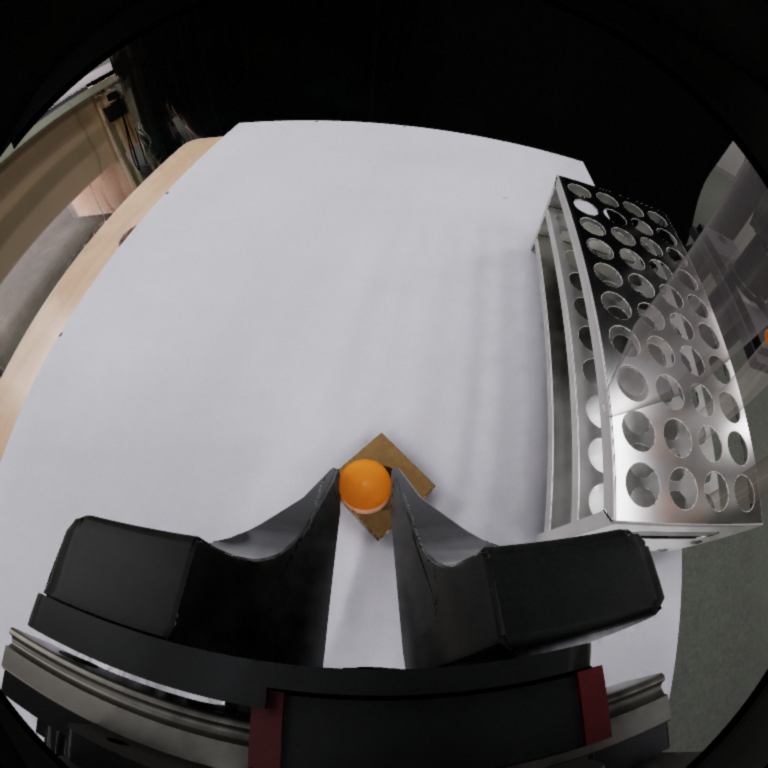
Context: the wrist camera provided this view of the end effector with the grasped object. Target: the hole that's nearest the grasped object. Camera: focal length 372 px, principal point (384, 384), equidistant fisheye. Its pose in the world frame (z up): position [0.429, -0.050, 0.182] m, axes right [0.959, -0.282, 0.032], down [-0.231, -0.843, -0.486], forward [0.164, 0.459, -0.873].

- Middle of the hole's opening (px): (381, 487)
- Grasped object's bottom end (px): (365, 489)
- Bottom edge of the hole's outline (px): (381, 510)
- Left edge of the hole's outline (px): (358, 487)
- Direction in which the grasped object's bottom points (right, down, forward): [-0.01, 0.47, 0.88]
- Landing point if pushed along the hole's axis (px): (366, 501)
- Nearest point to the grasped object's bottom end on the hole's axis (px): (383, 473)
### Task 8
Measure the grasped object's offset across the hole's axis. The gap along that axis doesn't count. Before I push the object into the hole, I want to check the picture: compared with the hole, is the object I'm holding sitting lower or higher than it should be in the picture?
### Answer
lower
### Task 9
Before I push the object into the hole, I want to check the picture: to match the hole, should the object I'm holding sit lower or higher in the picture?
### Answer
higher
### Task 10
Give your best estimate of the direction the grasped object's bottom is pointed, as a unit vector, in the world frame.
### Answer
[0.02, 0.01, -1.00]
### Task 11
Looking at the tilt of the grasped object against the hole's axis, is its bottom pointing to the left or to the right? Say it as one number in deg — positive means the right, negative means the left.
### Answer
+1
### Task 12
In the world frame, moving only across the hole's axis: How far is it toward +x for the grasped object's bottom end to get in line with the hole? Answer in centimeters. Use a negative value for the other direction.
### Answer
+0.91
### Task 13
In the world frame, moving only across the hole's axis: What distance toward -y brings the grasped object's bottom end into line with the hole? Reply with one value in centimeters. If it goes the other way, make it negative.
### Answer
-0.48
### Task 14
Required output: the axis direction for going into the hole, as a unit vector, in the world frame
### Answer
[0.00, 0.00, -1.00]
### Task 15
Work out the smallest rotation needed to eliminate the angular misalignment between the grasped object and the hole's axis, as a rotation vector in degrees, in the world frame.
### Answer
[-1, 1, 0]
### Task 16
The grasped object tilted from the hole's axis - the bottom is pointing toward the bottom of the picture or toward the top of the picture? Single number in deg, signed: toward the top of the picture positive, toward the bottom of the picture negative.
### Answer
+1
